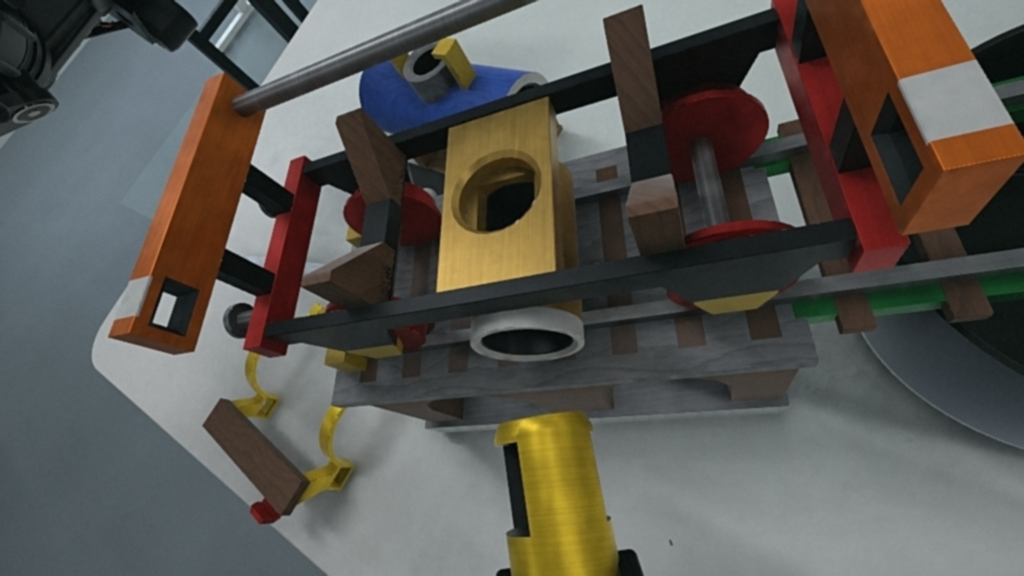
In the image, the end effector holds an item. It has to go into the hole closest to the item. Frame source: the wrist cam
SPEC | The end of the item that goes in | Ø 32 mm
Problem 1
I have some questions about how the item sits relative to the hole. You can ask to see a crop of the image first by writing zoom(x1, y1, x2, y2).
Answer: zoom(330, 146, 760, 576)
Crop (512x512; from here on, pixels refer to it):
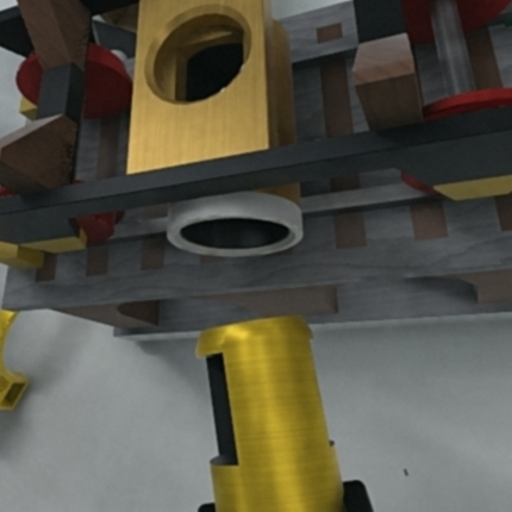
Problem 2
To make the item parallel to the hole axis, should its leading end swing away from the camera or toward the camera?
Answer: Away
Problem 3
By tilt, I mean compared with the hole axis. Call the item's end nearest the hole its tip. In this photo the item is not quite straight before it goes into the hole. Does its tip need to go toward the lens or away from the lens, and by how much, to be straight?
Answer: Away from the lens, 4°
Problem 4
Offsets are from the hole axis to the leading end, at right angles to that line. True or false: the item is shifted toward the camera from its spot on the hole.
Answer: True
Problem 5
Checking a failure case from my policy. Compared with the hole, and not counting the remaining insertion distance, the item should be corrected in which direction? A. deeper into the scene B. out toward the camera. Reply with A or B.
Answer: A
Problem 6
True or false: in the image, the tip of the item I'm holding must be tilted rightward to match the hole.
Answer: True
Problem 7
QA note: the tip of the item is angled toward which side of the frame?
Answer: Left
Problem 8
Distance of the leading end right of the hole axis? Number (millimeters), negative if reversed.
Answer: 4.2
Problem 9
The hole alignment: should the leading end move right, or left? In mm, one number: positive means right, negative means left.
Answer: -4.2
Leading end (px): [251, 324]
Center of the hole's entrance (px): [234, 237]
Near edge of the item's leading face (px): [252, 319]
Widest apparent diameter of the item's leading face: 108 px
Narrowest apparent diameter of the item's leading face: 8 px
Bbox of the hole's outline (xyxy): [176, 218, 292, 252]
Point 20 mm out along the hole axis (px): [235, 303]
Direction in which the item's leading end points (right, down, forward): [-0.15, -0.93, 0.34]
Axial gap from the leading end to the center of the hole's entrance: 26.6 mm
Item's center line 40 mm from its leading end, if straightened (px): [256, 492]
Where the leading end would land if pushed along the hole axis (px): [248, 231]
